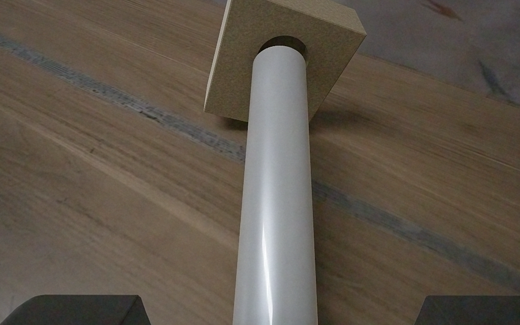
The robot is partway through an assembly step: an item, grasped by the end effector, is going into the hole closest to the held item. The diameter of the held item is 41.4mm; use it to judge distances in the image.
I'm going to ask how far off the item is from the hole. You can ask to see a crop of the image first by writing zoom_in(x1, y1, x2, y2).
zoom_in(150, 0, 410, 260)
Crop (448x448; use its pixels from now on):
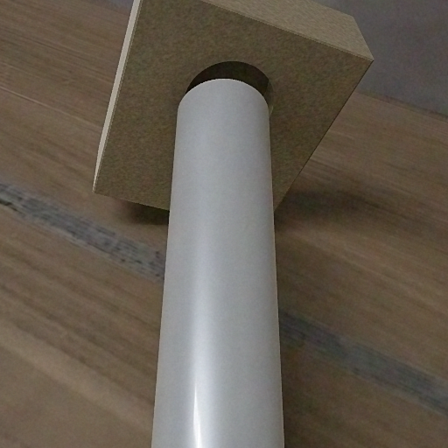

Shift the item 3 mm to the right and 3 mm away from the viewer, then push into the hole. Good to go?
Not yet. Tilt the item's back end 5° to the right and 8° toward the viewer, pivoting on its leading end. Then make that move, and push it straight in.

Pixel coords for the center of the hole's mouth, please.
(228, 104)

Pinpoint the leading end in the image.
(222, 114)

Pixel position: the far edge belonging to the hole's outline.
(233, 142)

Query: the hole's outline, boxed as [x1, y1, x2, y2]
[183, 61, 274, 142]

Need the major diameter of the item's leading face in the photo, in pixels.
90 px

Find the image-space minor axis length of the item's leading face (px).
70 px

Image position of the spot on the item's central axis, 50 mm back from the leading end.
(221, 201)

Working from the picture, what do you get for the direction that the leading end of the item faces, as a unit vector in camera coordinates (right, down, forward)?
[0.04, -0.88, 0.48]

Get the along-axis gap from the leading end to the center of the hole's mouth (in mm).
11 mm

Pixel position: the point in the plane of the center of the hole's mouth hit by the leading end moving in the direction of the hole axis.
(221, 100)
